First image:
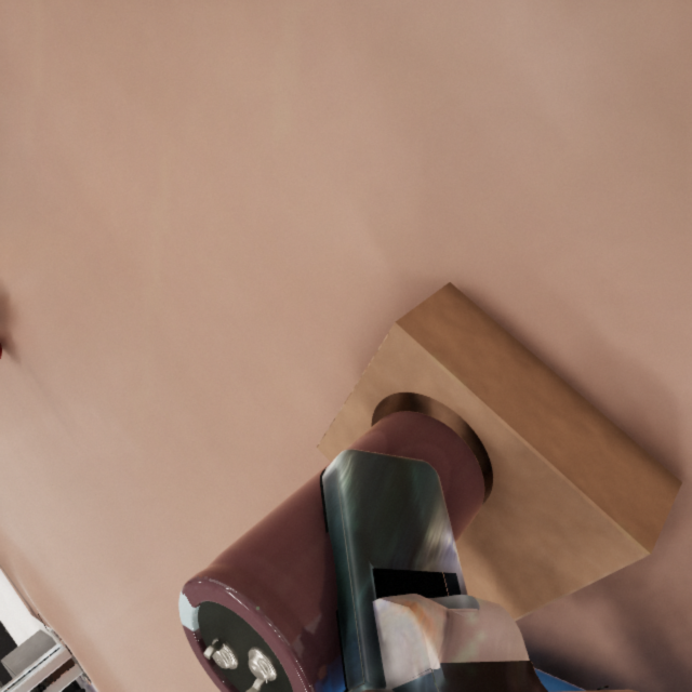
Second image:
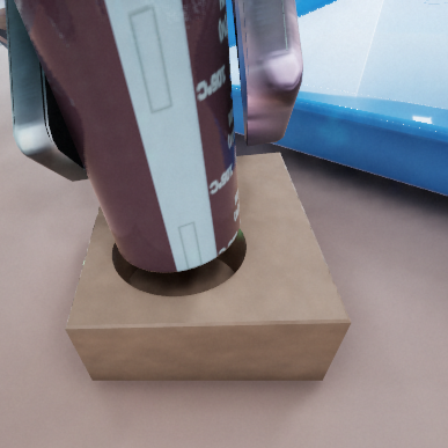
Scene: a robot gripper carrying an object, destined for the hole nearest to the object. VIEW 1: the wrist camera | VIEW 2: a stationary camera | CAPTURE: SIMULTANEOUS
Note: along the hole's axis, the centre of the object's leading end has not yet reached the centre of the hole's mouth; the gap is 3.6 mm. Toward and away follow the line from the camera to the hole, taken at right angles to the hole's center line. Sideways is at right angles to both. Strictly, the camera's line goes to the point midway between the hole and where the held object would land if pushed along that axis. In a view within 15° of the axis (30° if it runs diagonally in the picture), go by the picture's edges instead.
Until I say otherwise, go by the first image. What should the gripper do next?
Swing the object's rear end 6° away from the camera, pivoting on its leading end. Shift the object 1.7 mm left. Then slide it straight in.

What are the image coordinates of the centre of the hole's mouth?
(428, 453)

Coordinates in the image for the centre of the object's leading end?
(425, 468)

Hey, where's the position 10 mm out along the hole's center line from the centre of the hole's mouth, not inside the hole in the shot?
(404, 478)

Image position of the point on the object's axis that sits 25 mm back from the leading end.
(364, 531)

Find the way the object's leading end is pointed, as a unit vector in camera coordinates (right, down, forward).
[0.58, -0.37, 0.72]

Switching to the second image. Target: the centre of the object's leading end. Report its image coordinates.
(176, 229)

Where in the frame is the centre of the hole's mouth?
(177, 245)

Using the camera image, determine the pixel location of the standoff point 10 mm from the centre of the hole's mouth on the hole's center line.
(174, 212)

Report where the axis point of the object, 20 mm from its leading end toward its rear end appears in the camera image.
(159, 154)

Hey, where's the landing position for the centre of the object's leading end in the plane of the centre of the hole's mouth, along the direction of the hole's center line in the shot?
(177, 240)

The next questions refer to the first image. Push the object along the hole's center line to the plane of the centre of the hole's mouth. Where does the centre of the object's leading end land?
(433, 459)
